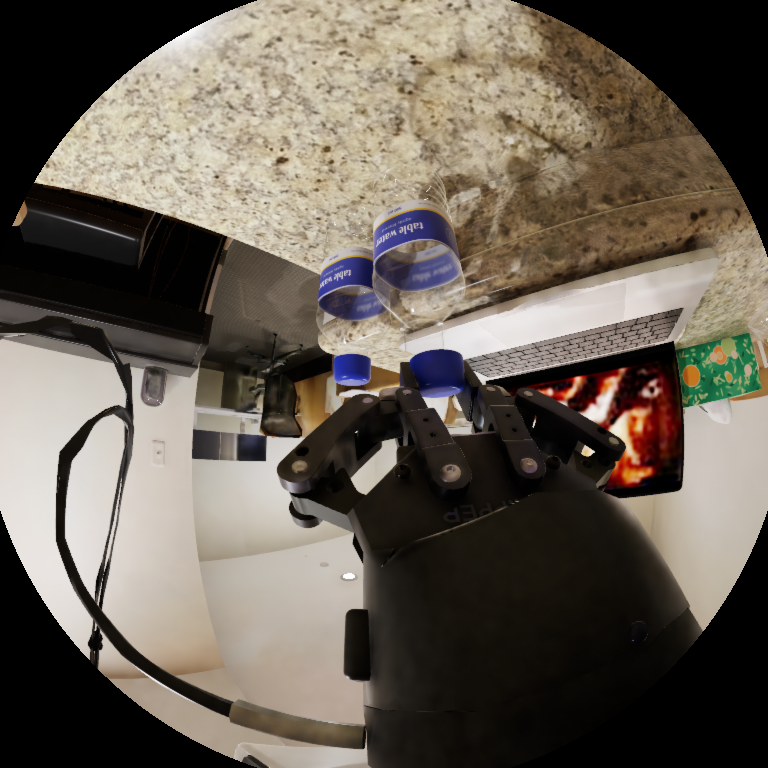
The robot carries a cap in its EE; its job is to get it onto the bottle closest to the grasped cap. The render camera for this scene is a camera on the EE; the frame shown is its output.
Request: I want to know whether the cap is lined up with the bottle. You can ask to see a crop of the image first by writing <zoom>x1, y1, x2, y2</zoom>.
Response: <zoom>380, 300, 490, 410</zoom>
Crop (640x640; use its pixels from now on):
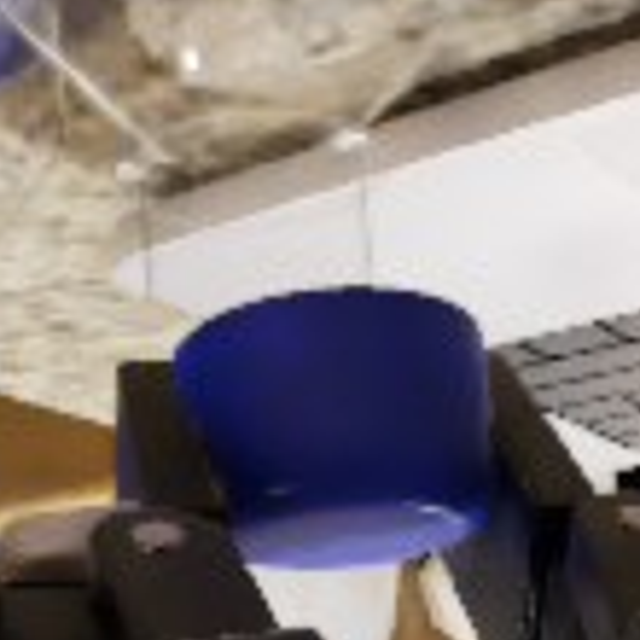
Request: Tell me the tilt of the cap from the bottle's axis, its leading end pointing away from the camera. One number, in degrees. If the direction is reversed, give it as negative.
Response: 4
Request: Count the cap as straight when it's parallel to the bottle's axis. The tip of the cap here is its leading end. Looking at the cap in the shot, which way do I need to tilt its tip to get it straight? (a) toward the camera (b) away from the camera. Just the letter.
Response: a
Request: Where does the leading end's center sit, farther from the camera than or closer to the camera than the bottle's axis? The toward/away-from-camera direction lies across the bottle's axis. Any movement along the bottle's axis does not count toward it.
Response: Closer
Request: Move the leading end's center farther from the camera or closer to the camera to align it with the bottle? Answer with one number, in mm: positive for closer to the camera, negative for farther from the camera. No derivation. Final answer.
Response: -13.9
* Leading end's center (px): (327, 347)
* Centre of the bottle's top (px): (260, 292)
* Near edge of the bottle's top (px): (255, 251)
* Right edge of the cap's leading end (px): (480, 335)
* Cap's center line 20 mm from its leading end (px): (344, 539)
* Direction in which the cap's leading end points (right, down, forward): [-0.02, -0.95, 0.30]
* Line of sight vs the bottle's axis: 71°
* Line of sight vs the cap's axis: 68°
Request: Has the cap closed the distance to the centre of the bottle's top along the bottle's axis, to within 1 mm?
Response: No
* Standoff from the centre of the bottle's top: 11.2 mm
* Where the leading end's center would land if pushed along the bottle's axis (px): (319, 243)
